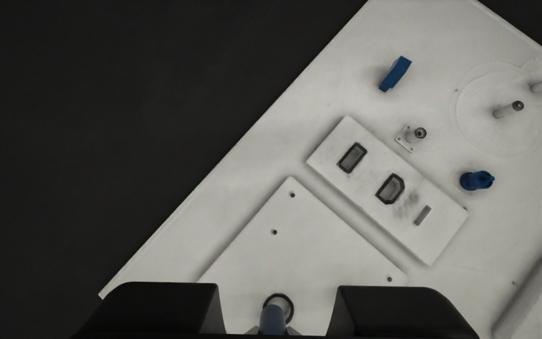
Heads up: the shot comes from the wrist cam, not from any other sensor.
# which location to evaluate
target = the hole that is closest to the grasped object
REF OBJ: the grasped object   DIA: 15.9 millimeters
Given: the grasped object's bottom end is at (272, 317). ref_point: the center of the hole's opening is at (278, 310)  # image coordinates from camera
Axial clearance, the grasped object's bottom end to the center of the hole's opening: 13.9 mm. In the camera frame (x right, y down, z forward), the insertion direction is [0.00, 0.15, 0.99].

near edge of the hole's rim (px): (277, 296)
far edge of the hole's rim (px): (278, 323)
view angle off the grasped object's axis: 22°
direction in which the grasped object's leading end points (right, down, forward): [0.00, 0.13, 0.99]
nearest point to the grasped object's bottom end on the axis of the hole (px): (278, 318)
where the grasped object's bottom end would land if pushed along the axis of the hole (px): (272, 308)
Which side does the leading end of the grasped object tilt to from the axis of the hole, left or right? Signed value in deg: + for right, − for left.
1
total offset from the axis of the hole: 4.2 mm
